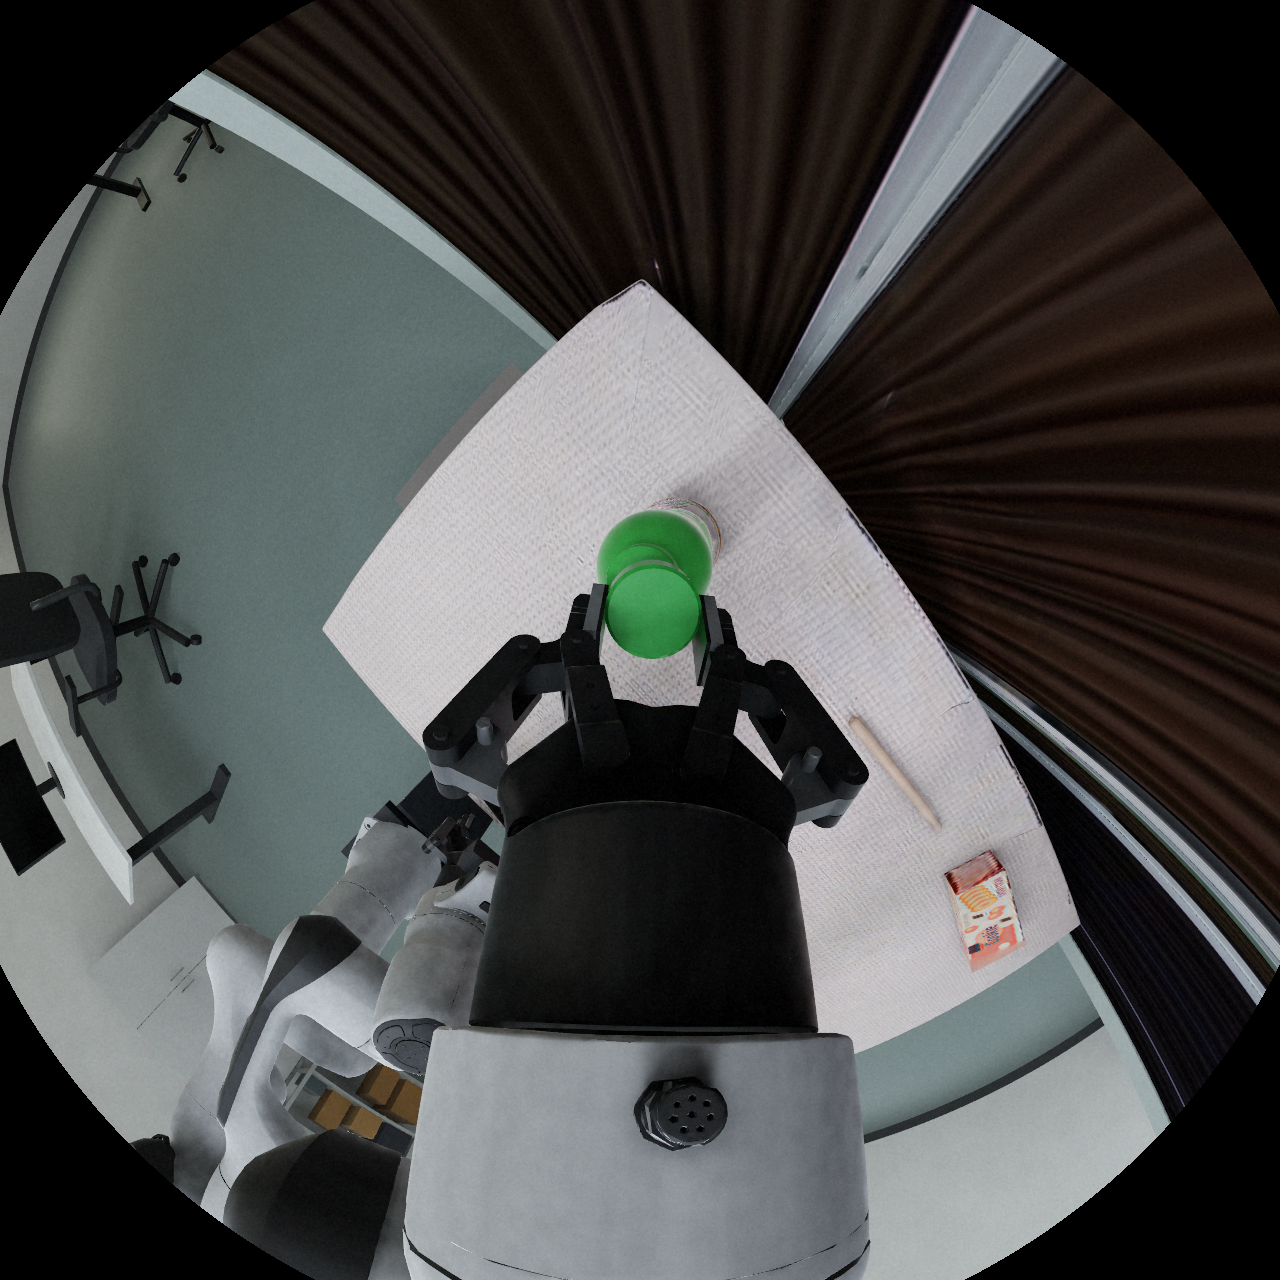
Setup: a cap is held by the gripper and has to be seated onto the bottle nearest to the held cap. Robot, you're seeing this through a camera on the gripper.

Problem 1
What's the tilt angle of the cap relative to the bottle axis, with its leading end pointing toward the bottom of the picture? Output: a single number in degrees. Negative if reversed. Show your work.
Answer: Leading end at [651, 604]
10 mm back along its center line: [652, 609]
If it were straight, that would be at [649, 609]
The difference has a component of 0.1 px toward the bottom of the picture
At about 2.32 px/mm, that's 0.1 / 2.32 = 0.0 mm
Its tail end leans asin(0.0 / 10) = 0° that way
So: 0
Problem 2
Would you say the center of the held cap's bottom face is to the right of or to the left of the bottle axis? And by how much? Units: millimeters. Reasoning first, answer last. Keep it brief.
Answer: Leading end at [651, 604], bottle at [641, 582]
Gap along the axis ≈ 10.0 mm
Pushed straight on, it lands at [654, 600]
Its miss has a component of 13.1 px to the right
Scale that way ≈ 2.16 px/mm
Offset = 13.1 / 2.16 = 6.1 mm
So: right, 6.1 mm
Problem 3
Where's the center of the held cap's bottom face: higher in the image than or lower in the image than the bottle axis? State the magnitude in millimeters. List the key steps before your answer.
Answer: Leading end at [651, 604], bottle at [641, 582]
Gap along the axis ≈ 10.0 mm
Pushed straight on, it lands at [654, 600]
Its miss has a component of 17.8 px toward the bottom of the picture
Scale that way ≈ 2.14 px/mm
Offset = 17.8 / 2.14 = 8.3 mm
So: lower, 8.3 mm
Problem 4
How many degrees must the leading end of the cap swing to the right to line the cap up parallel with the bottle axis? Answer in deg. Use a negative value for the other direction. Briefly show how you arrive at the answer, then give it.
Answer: Leading end at [651, 604]
10 mm back along its center line: [652, 609]
If it were straight, that would be at [649, 609]
The difference has a component of 3.7 px to the right
At about 2.36 px/mm, that's 3.7 / 2.36 = 1.6 mm
Its tail end leans asin(1.6 / 10) = 9° that way, so its leading end points to the left
So: 9
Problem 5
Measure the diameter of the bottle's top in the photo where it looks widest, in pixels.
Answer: 72 px
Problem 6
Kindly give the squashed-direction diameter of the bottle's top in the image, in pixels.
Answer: 69 px
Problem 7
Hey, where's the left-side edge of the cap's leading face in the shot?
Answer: [606, 604]
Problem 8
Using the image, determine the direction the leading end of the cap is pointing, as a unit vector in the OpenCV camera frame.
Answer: [-0.02, -0.28, 0.96]
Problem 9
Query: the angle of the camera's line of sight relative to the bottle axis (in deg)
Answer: 12°
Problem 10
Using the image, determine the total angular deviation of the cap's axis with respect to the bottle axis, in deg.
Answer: 9°
